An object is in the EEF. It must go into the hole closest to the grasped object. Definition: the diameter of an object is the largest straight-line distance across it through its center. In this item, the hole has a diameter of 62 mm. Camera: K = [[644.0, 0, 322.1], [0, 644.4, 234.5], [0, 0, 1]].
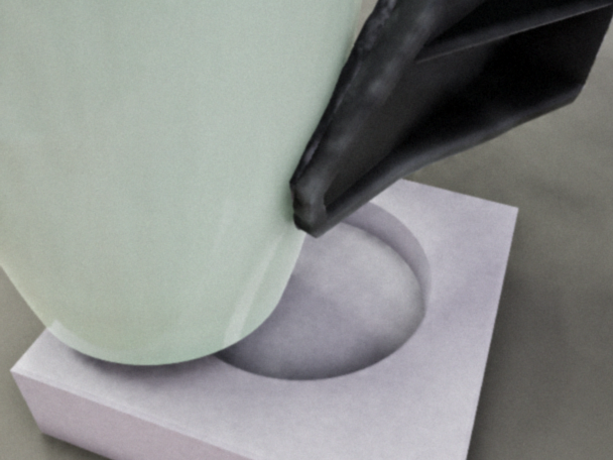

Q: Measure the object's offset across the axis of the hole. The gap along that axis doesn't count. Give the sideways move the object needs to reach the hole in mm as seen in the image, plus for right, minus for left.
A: +31.5 mm
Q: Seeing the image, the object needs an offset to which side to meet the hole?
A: The right
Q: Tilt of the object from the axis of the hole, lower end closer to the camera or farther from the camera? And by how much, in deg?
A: Closer, 4.0 degrees
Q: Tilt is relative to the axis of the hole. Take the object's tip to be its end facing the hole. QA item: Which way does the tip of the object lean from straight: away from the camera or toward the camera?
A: The tip leans 4.0° toward the camera.
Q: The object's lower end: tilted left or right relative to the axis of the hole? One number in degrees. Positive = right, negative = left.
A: -2.8
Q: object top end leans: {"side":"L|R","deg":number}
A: {"side":"R","deg":2.8}
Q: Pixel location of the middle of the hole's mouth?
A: [301, 269]
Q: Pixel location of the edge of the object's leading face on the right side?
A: [285, 266]
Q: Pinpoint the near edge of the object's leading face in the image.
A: [161, 369]
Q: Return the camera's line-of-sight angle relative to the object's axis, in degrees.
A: 47.7 degrees
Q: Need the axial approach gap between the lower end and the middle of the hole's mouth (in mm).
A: 3.0 mm
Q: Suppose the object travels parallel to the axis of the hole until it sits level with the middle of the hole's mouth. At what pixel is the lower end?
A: [166, 281]
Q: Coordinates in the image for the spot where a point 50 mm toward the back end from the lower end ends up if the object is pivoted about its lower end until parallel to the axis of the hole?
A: [127, 76]
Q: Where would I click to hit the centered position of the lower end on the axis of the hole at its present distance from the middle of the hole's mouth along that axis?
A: [301, 260]
